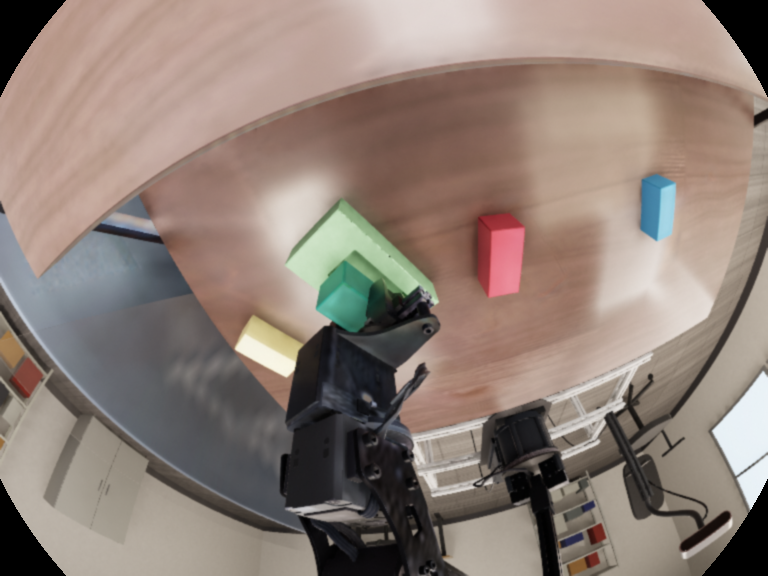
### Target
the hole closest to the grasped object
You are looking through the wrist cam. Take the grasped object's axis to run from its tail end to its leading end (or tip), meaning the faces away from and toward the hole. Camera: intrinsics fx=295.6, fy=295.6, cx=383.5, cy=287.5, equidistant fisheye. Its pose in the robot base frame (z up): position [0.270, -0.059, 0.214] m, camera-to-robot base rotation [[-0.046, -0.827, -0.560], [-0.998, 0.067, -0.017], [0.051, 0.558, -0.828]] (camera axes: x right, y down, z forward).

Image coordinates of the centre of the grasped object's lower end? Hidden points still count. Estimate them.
(363, 296)
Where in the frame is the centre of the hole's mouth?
(370, 287)
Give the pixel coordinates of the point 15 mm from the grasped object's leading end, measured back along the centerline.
(364, 308)
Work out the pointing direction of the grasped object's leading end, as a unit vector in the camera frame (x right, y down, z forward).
[-0.07, -0.55, 0.83]
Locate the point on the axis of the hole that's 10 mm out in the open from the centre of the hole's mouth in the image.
(370, 295)
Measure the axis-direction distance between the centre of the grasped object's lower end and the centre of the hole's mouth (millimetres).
7.5
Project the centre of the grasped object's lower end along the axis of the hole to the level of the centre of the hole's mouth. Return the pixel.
(363, 290)
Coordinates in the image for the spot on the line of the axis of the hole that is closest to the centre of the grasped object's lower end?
(370, 293)
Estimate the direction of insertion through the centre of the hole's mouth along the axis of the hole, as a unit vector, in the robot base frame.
[0.00, 0.00, -1.00]
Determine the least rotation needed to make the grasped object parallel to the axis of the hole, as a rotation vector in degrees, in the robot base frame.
[-1, -1, 0]
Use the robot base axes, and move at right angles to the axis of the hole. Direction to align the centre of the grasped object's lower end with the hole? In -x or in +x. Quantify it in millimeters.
2.3 mm +x
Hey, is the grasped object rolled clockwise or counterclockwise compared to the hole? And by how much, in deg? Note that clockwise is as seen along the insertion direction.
2° counterclockwise
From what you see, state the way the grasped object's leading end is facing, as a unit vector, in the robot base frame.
[-0.01, 0.02, -1.00]
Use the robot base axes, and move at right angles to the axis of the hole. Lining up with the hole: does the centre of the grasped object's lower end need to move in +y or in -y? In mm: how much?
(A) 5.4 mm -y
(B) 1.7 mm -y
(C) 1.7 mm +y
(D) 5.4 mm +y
A
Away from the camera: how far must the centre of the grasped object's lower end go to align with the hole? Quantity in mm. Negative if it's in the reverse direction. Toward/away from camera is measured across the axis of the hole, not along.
-2.7
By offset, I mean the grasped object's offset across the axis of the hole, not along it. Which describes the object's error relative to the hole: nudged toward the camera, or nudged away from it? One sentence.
It's nudged away from the camera.
